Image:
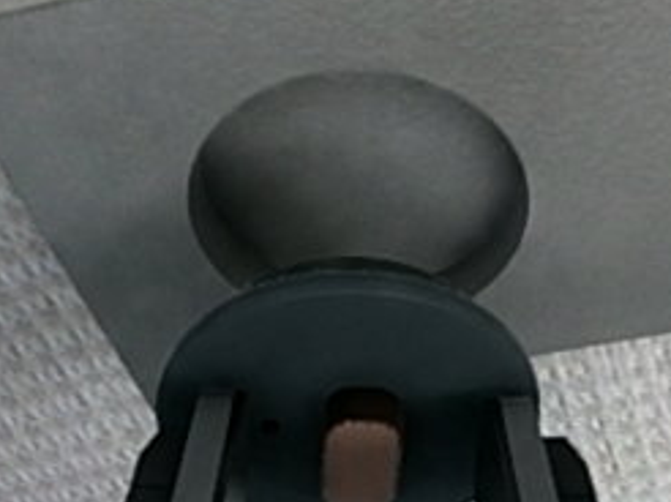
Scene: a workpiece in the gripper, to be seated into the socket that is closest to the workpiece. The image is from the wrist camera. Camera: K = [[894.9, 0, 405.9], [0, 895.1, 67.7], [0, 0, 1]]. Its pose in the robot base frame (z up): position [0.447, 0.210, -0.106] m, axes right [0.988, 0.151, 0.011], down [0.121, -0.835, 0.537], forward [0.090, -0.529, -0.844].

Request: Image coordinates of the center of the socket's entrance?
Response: (359, 212)
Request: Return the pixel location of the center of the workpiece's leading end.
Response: (351, 361)
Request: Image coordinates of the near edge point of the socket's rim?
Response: (366, 68)
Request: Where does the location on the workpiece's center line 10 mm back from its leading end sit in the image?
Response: (349, 411)
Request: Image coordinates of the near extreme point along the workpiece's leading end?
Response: (356, 254)
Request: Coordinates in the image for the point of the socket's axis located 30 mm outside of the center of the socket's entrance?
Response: (352, 340)
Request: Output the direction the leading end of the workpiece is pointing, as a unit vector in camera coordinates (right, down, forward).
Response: [-0.03, -0.53, 0.85]
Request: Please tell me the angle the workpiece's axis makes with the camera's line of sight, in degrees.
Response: 50
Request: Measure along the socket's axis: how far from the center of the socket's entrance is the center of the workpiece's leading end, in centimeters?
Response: 2.40 cm
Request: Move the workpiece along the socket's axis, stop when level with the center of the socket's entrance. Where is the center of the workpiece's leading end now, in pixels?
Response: (356, 260)
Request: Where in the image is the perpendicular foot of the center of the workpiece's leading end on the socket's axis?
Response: (354, 311)
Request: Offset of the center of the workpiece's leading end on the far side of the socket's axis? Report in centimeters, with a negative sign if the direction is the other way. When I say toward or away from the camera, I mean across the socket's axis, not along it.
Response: 1.22
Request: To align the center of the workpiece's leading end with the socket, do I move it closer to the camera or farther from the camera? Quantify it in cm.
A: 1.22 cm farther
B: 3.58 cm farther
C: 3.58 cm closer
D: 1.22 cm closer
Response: D
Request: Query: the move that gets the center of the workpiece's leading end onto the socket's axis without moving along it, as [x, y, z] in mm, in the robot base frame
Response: [-1.0, 12.1, 0.0]
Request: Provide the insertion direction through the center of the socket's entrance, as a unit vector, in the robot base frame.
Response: [0.00, 0.00, -1.00]
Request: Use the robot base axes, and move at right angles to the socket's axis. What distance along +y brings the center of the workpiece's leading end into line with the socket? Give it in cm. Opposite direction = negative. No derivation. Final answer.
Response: 1.21
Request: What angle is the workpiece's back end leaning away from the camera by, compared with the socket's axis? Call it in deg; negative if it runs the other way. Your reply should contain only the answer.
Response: -1
